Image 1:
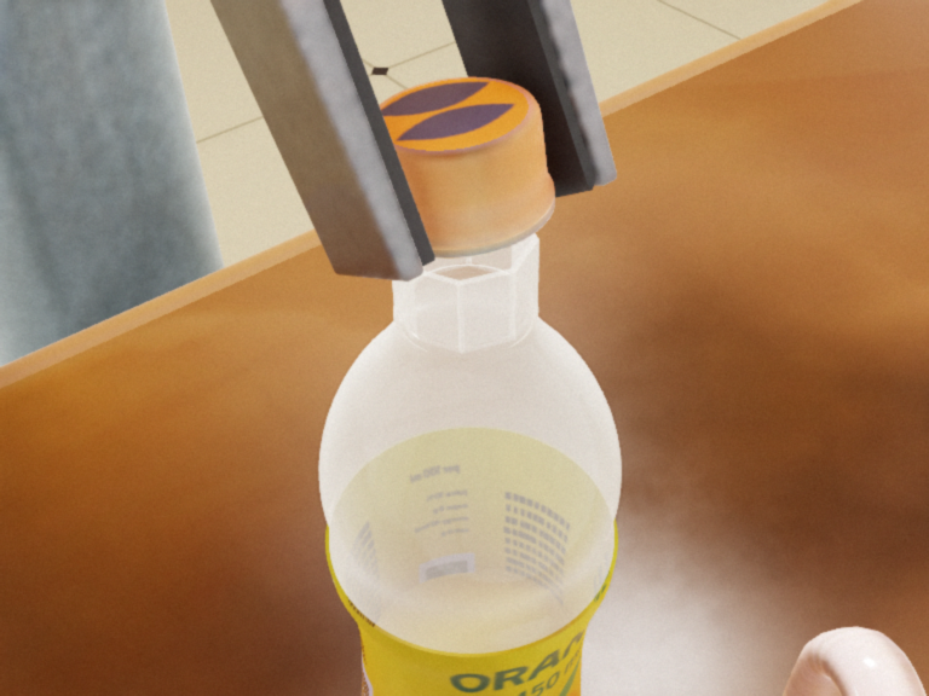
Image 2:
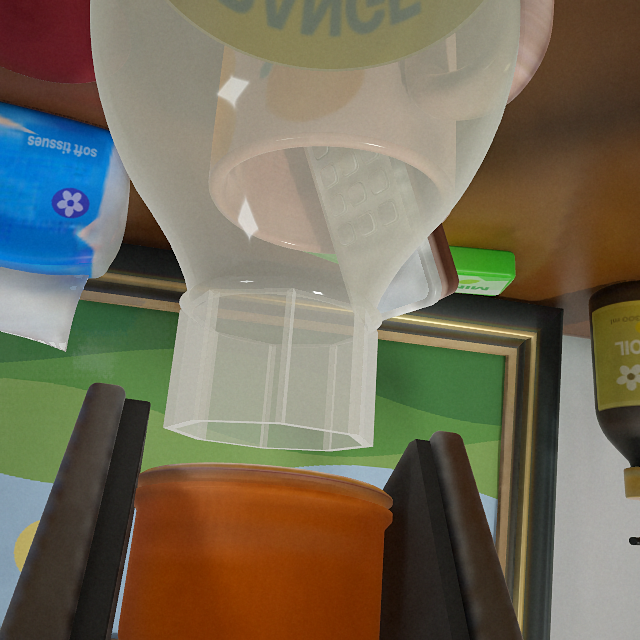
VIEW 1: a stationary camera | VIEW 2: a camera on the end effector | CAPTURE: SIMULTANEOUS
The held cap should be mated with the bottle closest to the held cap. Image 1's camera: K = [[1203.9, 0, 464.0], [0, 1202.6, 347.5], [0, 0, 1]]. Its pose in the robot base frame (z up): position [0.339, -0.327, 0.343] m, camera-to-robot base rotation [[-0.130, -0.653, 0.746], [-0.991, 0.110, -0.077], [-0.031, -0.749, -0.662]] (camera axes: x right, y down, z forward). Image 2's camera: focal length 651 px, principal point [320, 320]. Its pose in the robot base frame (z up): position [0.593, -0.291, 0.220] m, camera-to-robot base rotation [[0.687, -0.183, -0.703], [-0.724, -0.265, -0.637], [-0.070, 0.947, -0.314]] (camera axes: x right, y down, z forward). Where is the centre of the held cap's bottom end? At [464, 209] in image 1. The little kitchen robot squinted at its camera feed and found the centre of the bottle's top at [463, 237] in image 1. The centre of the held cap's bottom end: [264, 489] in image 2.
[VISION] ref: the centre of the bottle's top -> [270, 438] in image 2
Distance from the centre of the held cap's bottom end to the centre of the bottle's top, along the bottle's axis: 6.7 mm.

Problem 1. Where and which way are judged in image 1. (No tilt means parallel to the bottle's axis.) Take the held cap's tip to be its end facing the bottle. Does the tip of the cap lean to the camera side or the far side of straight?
It leans to the camera side, by 3.9°.
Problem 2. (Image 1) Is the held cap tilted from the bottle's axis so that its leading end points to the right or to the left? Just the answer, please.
right
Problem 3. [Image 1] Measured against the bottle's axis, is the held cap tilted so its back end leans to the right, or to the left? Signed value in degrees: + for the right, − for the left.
-4.5
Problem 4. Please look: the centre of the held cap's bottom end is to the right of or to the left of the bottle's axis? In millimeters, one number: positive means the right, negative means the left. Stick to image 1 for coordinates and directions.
0.4
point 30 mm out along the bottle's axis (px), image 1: [457, 97]
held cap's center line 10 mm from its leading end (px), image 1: [458, 162]
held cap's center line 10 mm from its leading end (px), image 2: [256, 569]
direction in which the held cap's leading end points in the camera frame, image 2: [0.07, -0.91, 0.41]
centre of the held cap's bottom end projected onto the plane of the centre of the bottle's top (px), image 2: [269, 438]
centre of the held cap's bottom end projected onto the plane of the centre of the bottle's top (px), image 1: [465, 239]
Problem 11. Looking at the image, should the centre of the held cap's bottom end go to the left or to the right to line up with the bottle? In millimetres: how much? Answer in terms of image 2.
0.0 mm
